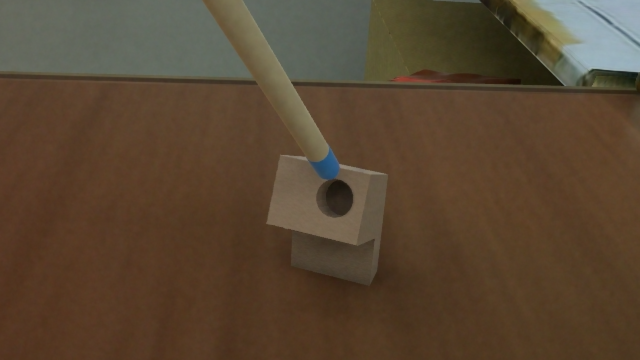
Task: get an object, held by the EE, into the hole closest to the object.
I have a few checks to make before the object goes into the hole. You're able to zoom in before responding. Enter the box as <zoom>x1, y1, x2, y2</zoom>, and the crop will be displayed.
<zoom>260, 60, 440, 240</zoom>
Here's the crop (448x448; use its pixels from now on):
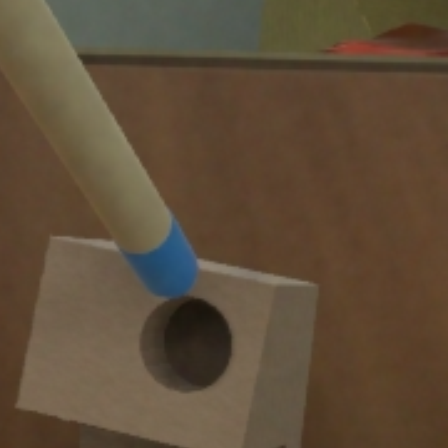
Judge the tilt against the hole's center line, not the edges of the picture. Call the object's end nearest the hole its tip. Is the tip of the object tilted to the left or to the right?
The tip is tilted to the right.
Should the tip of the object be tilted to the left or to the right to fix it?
The tip should be tilted to the left.
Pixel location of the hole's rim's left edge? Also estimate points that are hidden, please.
(139, 343)
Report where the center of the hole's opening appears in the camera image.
(185, 344)
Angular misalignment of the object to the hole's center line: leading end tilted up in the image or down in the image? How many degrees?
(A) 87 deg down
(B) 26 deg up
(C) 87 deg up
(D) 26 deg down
D
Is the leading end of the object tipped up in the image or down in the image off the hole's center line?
down
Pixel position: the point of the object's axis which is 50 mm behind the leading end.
(44, 71)
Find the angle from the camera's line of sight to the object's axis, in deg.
32 deg
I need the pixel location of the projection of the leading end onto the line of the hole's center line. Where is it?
(159, 347)
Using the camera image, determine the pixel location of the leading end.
(174, 278)
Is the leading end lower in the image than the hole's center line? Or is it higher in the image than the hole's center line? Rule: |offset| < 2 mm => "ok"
higher
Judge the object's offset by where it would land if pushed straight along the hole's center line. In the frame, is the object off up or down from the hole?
up
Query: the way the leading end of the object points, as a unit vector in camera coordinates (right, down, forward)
[0.29, 0.43, 0.85]
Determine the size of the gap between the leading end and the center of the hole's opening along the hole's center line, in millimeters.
13.8 mm
